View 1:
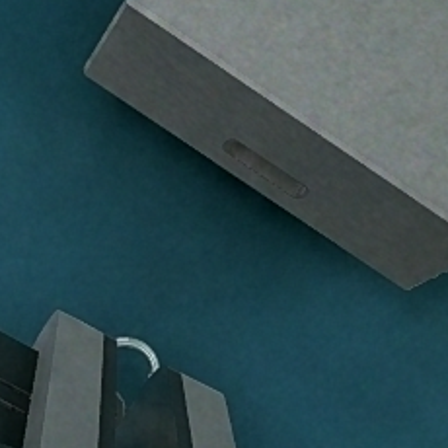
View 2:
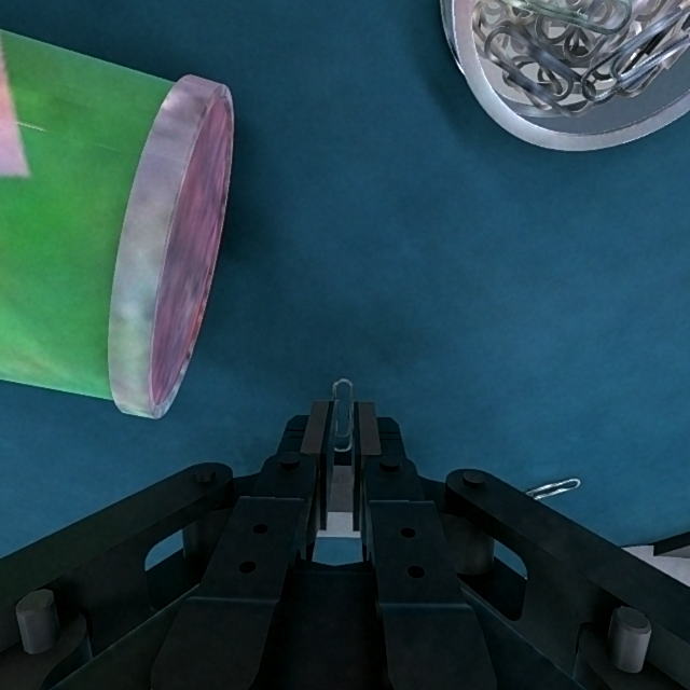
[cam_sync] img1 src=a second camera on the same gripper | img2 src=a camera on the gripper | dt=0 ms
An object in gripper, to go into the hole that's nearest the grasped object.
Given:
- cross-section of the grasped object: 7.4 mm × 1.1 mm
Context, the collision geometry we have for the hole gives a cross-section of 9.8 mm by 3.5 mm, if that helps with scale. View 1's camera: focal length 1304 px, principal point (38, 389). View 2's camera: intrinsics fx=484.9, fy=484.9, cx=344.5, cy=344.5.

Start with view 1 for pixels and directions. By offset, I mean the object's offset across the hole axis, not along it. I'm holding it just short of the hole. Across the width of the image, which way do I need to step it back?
To the right.
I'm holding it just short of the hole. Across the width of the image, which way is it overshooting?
To the left.
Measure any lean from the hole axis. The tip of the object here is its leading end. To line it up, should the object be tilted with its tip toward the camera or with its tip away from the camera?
Tilt it 27° with its tip away from the camera.
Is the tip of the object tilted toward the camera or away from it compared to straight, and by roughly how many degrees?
Toward the camera, 27°
